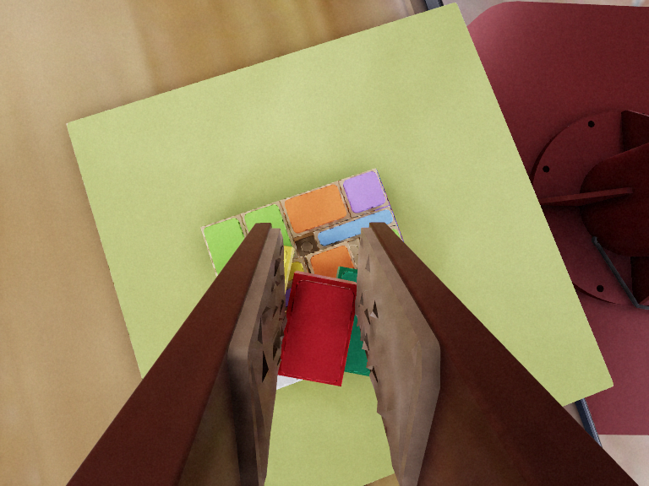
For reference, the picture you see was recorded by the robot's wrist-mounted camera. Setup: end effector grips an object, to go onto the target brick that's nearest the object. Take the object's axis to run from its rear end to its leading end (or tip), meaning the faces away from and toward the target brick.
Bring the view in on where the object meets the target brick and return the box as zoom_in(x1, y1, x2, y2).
zoom_in(150, 170, 410, 430)
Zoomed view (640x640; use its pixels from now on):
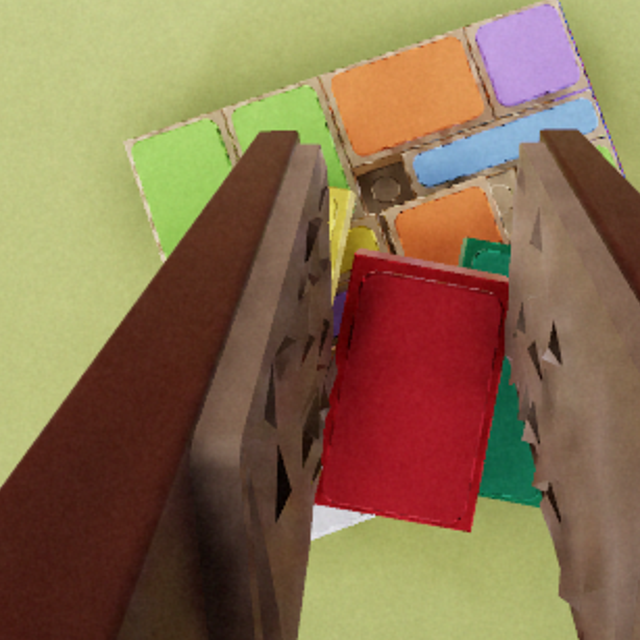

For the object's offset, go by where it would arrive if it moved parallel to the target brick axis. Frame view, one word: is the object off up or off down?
up

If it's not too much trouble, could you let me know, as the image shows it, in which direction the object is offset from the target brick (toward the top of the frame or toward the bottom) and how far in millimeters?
Toward the top of the frame, 2.6 mm

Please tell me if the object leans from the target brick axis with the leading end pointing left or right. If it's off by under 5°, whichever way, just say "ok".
ok

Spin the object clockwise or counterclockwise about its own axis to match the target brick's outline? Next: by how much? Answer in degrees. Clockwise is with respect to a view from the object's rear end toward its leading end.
0°

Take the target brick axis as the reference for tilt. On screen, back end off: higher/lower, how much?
Lower, 3°

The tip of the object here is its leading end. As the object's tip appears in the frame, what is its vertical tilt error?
Tip tilted up
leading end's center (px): (411, 370)
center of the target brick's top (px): (507, 373)
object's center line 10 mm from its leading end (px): (412, 394)
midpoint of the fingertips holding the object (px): (420, 253)
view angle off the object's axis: 12°
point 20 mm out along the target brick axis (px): (533, 407)
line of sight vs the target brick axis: 12°
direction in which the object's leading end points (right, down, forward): [-0.04, 0.03, 1.00]

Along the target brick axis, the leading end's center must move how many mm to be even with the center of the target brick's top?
Hard to tell when looking along the axis: about 9 to 20 mm. A side view would settle it.
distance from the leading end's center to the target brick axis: 12.3 mm
